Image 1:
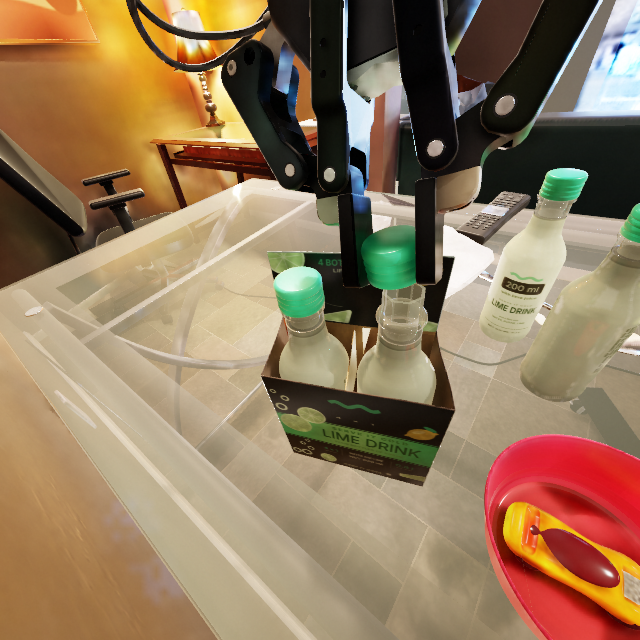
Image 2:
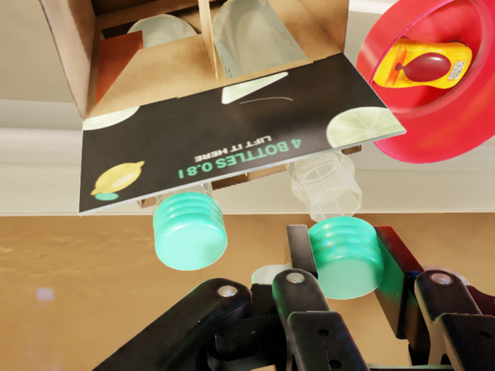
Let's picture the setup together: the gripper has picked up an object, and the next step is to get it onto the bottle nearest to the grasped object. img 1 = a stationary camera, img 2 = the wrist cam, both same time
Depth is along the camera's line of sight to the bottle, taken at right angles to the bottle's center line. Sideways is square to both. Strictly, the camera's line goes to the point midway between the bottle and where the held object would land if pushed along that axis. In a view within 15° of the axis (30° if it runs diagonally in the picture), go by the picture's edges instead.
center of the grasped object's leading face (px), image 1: (397, 273)
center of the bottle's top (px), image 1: (403, 290)
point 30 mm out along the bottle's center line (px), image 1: (409, 231)
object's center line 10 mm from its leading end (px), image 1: (393, 253)
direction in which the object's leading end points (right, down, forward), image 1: [0.32, 0.73, 0.60]
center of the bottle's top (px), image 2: (336, 206)
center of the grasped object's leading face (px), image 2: (339, 239)
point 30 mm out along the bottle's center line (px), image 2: (368, 269)
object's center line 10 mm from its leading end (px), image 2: (343, 262)
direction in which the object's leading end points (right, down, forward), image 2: [0.01, -0.70, 0.72]
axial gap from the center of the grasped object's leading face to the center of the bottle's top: 1.22 cm
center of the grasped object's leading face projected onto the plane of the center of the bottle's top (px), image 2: (327, 215)
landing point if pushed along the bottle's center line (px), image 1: (395, 295)
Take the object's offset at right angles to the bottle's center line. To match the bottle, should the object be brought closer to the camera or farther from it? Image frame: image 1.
Farther
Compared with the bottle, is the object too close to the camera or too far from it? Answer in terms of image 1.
Too close
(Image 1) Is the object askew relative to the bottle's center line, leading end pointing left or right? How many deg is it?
12 deg right
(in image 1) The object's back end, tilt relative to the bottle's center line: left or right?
left
